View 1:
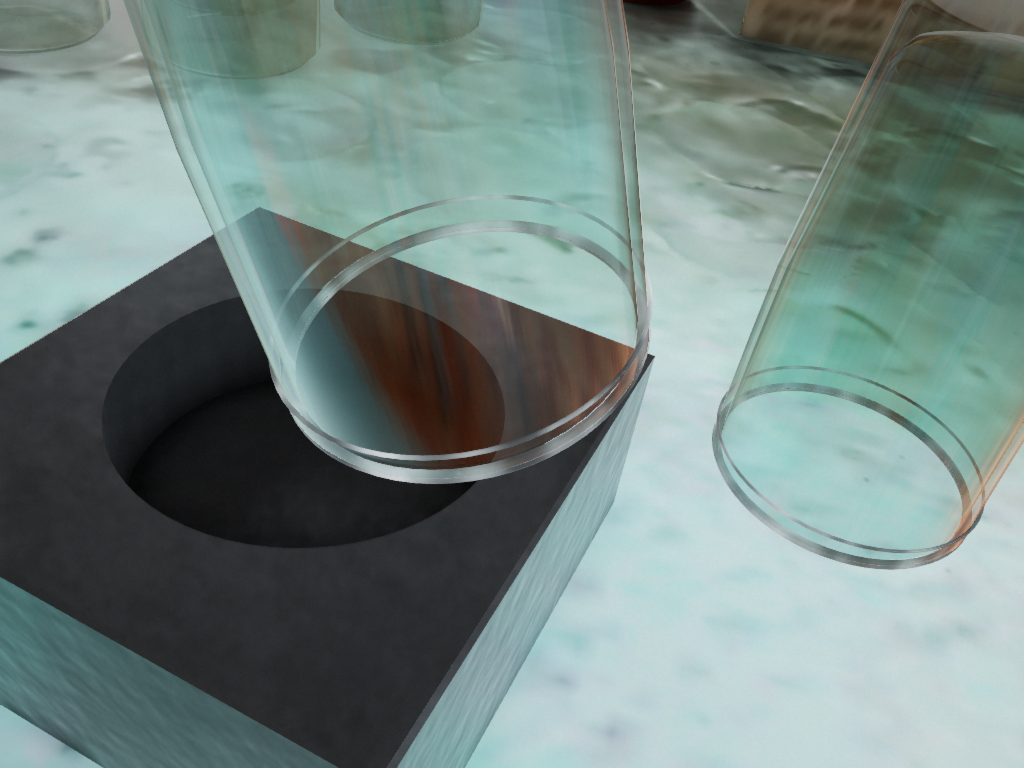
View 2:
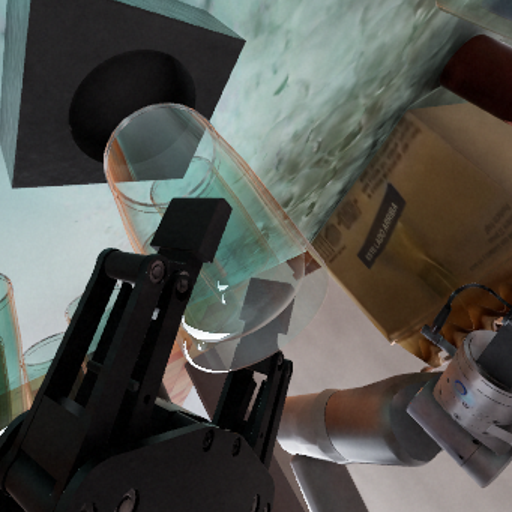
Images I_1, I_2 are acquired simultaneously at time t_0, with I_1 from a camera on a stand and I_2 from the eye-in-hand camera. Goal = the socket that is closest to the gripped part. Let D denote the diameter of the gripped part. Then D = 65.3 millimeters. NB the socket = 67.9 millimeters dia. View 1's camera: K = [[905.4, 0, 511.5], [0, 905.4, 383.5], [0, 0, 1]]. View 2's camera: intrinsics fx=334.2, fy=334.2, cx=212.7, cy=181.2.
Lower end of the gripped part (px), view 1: [464, 338]
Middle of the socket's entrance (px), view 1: [312, 397]
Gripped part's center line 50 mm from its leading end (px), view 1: [399, 72]
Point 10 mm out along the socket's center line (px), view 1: [311, 352]
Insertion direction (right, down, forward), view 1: [-0.12, 0.77, 0.63]
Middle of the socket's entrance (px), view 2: [138, 114]
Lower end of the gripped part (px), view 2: [163, 158]
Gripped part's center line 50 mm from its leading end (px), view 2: [194, 208]
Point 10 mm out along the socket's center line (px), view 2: [145, 125]
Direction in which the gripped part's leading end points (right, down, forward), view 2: [-0.39, -0.50, 0.77]
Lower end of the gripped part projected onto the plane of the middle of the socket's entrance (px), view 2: [154, 146]
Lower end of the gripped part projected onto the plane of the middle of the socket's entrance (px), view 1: [459, 388]
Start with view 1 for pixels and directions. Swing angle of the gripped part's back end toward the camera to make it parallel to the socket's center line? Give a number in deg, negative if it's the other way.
-6
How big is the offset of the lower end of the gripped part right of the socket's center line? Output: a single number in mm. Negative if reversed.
25.9
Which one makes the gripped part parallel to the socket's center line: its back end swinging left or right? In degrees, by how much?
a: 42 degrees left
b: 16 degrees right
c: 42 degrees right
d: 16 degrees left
b
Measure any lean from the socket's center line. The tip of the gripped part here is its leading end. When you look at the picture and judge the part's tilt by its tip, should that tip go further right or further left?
The tip should go further left.
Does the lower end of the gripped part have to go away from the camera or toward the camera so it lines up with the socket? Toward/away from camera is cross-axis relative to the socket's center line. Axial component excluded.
Toward
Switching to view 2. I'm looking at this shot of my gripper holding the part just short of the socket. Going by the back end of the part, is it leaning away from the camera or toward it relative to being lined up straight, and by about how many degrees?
Toward the camera, 17°
